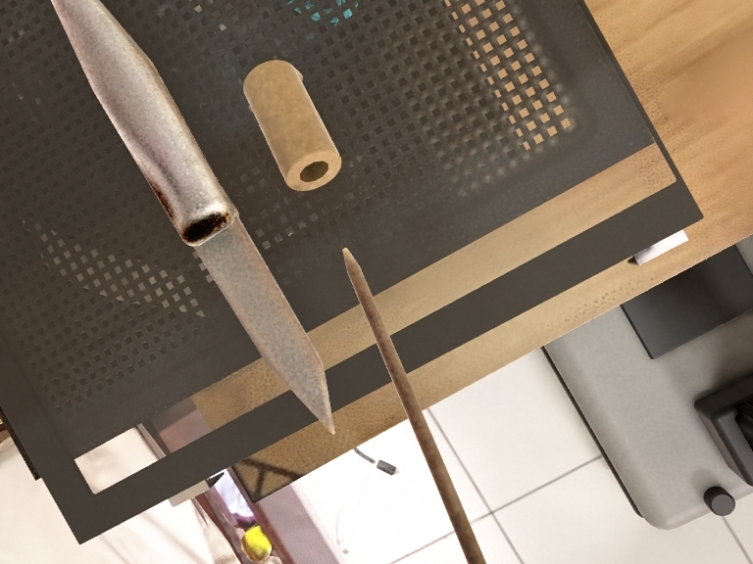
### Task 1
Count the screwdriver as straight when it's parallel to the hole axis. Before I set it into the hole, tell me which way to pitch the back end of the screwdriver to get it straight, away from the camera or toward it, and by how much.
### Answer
Away from the camera by 9.0°
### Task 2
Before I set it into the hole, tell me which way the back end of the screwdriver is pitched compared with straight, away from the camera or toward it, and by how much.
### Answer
Toward the camera by 9.0°
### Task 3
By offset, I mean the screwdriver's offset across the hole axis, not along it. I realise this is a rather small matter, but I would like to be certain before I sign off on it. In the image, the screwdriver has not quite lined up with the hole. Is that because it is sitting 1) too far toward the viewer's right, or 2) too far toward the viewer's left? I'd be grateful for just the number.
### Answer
2
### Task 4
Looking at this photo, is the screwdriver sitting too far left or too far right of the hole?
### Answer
It's sitting too far left.
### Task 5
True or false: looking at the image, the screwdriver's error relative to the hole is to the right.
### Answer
False
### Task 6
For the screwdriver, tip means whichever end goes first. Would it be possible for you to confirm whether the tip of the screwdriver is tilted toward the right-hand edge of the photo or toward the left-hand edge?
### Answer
It is tilted toward the right-hand edge.
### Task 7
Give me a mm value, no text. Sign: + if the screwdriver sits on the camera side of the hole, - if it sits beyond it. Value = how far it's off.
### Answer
-7.6
